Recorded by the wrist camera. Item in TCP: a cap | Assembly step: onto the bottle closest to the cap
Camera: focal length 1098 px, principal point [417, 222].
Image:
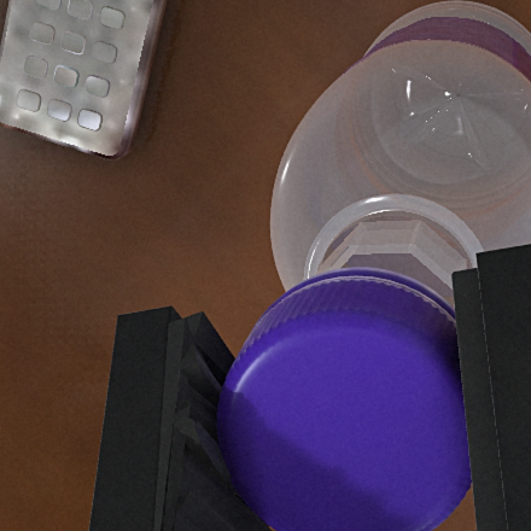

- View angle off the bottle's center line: 21°

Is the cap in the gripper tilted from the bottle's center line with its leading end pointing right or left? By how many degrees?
1° left
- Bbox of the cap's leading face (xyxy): [246, 266, 484, 486]
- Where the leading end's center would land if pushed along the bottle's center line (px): [388, 305]
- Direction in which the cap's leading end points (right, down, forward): [0.07, -0.28, 0.96]
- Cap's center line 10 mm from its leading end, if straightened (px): [353, 414]
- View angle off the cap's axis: 25°
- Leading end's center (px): [364, 379]
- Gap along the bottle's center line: 28 mm
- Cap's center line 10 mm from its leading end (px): [354, 415]

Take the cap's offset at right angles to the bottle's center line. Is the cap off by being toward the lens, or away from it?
Toward the lens, 2 mm.

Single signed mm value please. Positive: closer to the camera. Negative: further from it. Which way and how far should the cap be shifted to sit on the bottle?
-2
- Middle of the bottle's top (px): [385, 319]
